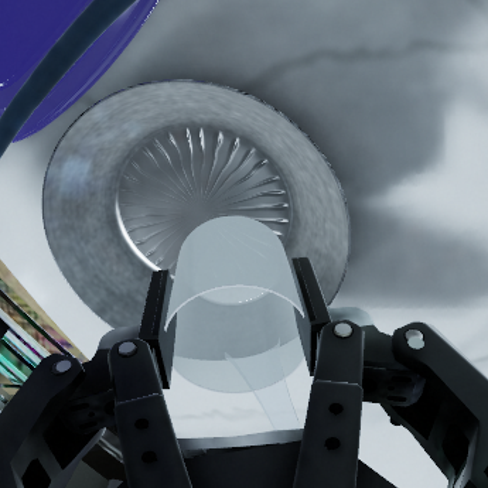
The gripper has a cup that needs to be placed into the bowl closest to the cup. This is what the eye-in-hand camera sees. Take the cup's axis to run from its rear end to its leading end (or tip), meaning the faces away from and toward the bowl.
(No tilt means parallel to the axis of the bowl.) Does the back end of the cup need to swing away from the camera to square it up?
Yes
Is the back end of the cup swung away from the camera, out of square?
No
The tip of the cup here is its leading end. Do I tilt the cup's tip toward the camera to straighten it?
Yes.
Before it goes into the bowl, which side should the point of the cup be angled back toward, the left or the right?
It should be angled back toward the right.
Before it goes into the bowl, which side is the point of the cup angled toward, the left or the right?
It's angled toward the left.
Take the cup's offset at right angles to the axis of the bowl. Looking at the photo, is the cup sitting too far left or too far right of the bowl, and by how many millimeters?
Too far right, 21 mm
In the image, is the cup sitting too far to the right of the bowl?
Yes
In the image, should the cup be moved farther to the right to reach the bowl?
No
